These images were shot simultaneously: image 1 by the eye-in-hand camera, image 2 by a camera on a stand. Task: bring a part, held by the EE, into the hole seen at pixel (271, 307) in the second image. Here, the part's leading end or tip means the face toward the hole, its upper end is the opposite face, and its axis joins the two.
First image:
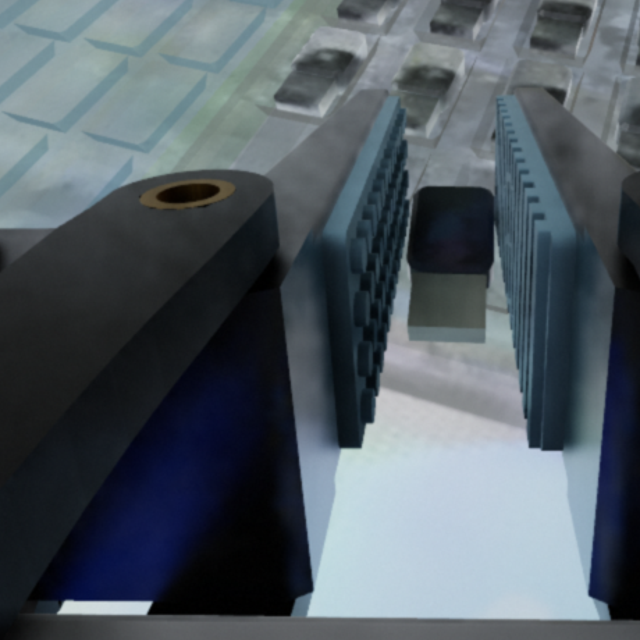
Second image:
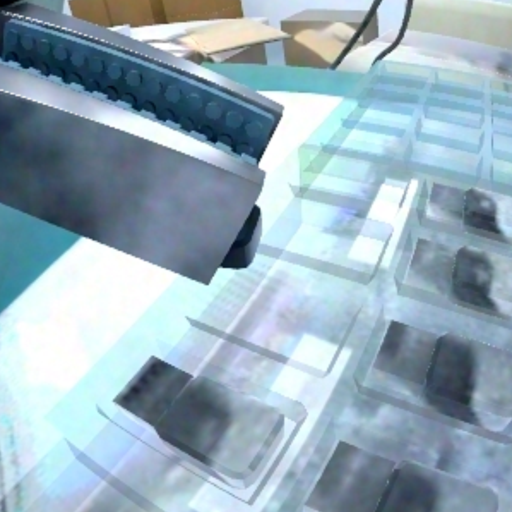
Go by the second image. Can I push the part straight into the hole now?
No. Turn the part 15° clockwise, as seen from its upper end. Move the part 14 mm right and 12 mm to the near side. Then push it straight in.
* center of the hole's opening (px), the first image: [486, 227]
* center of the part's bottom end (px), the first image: [451, 272]
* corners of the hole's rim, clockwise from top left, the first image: [464, 159], [553, 177], [513, 310], [411, 284]
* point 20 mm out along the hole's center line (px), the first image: [488, 157]
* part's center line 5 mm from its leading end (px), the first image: [450, 254]
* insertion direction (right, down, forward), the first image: [0.05, 0.64, 0.77]
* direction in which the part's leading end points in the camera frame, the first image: [0.04, 0.65, 0.76]
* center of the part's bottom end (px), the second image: [191, 243]
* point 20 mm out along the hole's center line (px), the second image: [265, 228]
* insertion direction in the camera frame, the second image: [0.22, 0.77, 0.60]
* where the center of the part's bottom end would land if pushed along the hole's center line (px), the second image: [199, 277]
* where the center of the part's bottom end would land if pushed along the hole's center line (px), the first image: [452, 303]
